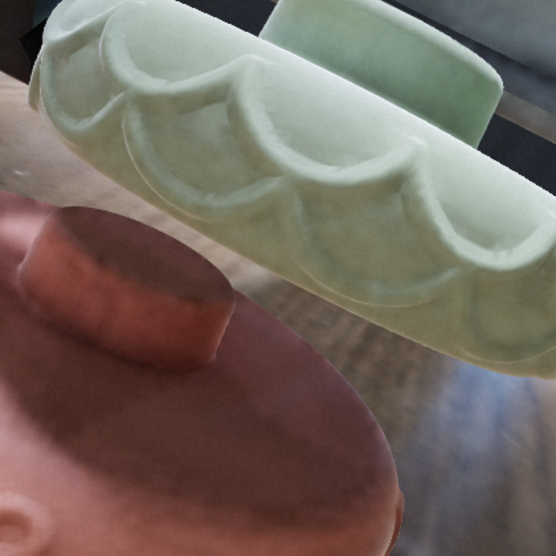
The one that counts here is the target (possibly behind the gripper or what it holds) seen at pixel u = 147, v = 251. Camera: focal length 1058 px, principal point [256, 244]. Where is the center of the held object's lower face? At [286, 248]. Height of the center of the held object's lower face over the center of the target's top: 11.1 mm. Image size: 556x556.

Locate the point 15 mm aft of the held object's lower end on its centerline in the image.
[349, 126]
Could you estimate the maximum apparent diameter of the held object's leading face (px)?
578 px
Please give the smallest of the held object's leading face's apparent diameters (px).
54 px
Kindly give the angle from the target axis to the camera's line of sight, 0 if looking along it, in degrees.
73°
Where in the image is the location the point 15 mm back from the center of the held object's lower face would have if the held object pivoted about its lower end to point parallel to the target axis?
[348, 126]
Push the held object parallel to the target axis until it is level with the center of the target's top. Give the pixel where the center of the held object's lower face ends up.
[242, 333]
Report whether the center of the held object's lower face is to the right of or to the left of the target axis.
Right
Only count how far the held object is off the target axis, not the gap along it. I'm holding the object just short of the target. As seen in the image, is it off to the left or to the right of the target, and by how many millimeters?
To the right, 14.4 mm
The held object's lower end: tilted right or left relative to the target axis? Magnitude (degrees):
Left, 1°
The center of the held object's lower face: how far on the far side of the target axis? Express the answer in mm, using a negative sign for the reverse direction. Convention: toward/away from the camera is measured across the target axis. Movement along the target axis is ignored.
-12.3
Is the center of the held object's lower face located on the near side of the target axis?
Yes
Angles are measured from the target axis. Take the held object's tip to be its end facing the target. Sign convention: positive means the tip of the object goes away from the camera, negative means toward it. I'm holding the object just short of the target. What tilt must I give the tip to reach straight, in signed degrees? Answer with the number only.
8
